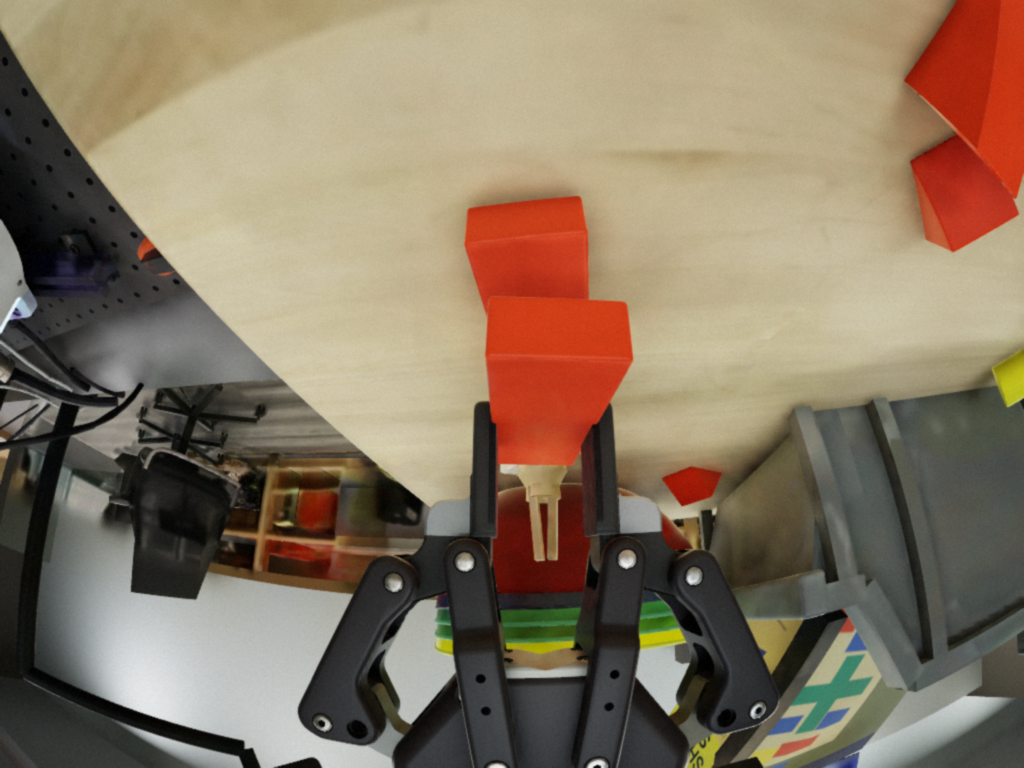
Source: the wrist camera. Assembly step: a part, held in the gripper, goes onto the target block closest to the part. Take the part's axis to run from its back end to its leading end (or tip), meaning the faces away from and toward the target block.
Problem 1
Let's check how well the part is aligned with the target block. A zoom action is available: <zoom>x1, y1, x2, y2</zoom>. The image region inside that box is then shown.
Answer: <zoom>340, 120, 700, 480</zoom>
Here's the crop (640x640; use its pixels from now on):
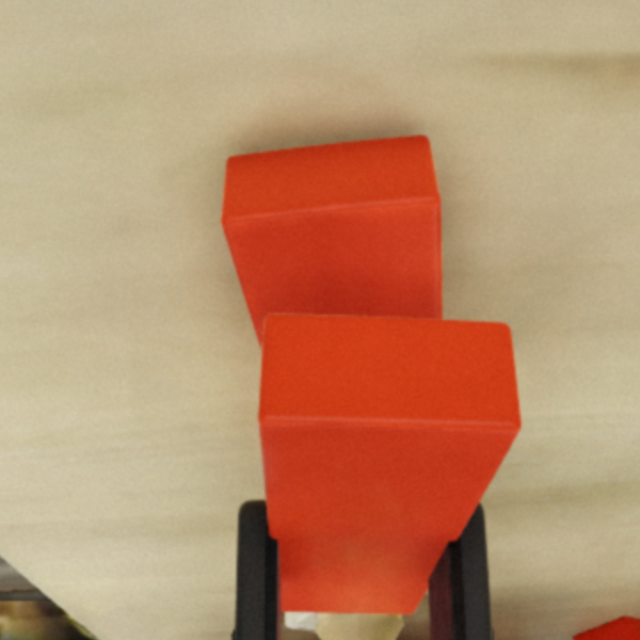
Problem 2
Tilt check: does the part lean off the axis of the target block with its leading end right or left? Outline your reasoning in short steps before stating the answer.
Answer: Leading end at [361, 466]
10 mm back along its center line: [362, 523]
If it were straight, that would be at [364, 521]
The difference has a component of 2.6 px left
At about 6.25 px/mm, that's 2.6 / 6.25 = 0.4 mm
Its back end leans asin(0.4 / 10) = 2° that way, so its leading end points right
So: Right
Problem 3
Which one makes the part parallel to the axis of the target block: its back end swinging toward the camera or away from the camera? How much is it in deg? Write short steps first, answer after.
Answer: If it were straight, the part would be seen about 61° from end-on
It's seen about 66° from end-on
Its back end leans 66 - 61 = 5° away from the camera, so its leading end points toward the camera
So: 5 degrees toward
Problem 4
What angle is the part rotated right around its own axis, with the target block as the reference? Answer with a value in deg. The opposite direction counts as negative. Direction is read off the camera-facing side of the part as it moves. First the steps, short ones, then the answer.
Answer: Across its leading end, its midline runs from [273, 464] to [449, 468]
Matched to the target block, that would run from [274, 469] to [450, 463]
So it's rolled about 9° right
So: +9
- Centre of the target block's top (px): [359, 397]
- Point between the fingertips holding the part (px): [357, 515]
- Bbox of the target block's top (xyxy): [215, 196, 444, 514]
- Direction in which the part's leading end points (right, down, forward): [0.02, -0.92, 0.40]
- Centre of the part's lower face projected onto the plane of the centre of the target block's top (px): [358, 398]
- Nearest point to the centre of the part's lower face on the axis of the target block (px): [363, 465]
